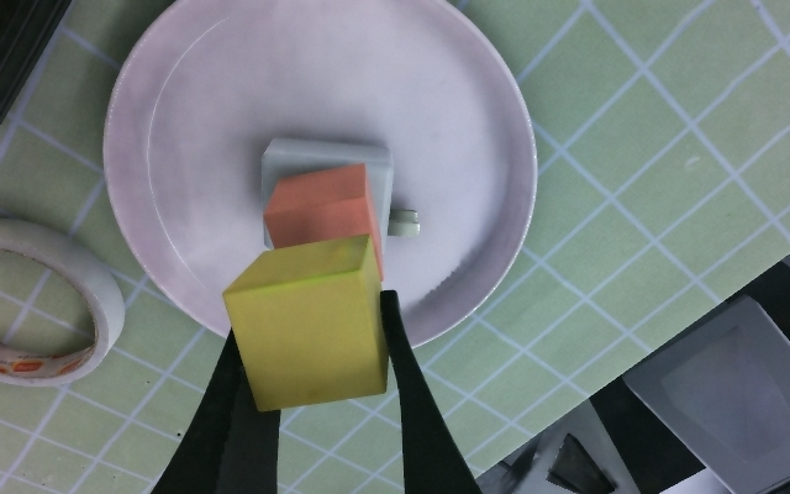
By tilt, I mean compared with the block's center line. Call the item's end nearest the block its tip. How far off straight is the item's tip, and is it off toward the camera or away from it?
12.0°, away from the camera
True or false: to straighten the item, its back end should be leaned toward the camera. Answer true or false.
false
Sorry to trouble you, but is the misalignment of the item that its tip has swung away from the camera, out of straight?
Yes
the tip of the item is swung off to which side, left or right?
right
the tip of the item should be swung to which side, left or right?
left
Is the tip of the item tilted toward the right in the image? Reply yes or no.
yes
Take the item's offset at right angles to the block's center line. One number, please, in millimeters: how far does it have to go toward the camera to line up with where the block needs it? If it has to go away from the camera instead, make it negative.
+2.8 mm
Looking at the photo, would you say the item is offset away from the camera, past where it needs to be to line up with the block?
Yes
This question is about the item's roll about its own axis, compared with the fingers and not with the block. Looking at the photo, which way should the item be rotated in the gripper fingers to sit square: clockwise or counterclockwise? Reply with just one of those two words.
clockwise
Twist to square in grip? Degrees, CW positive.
+2.9°
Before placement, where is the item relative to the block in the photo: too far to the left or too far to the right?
It's too far to the right.
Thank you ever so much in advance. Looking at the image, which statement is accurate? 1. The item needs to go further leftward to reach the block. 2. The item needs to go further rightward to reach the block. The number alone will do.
1
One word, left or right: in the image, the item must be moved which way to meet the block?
left
